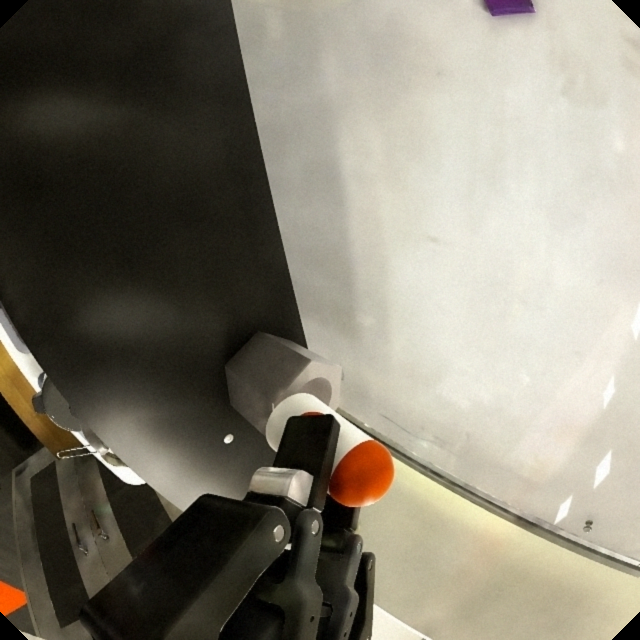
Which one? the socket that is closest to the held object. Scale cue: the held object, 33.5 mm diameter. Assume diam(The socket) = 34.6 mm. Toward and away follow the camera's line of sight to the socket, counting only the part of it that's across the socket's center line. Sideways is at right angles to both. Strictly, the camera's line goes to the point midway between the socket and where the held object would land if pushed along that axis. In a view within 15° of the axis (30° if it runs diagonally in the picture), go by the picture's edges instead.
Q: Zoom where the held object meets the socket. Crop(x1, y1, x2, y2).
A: crop(140, 290, 450, 600)
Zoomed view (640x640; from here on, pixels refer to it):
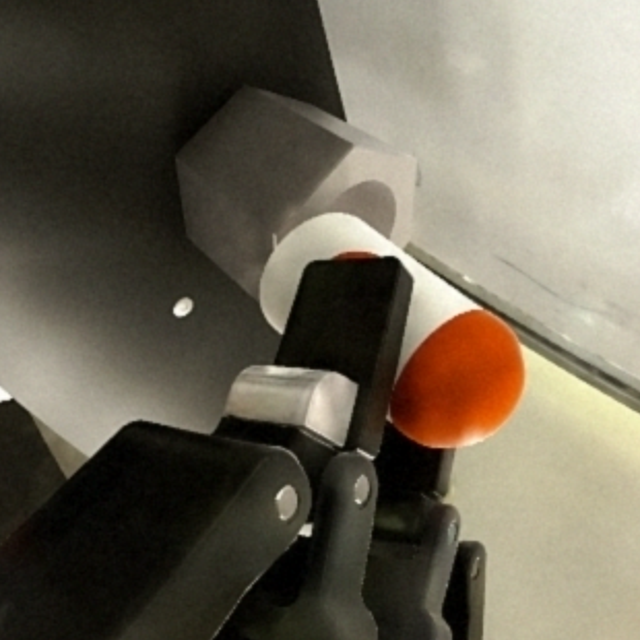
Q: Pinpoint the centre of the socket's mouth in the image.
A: (352, 238)
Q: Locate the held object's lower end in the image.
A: (319, 275)
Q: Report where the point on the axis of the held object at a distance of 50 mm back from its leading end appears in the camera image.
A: (468, 388)
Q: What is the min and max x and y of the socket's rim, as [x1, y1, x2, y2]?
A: [302, 180, 395, 293]
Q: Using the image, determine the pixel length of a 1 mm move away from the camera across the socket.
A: 2.1
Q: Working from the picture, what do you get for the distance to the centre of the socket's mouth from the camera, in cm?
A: 16.7 cm
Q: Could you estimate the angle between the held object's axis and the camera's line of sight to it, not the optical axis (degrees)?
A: 45°
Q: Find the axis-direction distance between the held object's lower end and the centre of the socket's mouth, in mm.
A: 7.8 mm
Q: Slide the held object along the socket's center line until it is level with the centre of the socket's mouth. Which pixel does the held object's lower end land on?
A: (298, 259)
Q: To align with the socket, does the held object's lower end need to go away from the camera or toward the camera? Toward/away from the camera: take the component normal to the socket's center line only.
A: Away
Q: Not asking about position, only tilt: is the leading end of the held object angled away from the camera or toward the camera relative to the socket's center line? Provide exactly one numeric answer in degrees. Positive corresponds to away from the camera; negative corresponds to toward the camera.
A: 11
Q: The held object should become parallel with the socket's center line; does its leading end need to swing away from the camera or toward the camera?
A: Toward
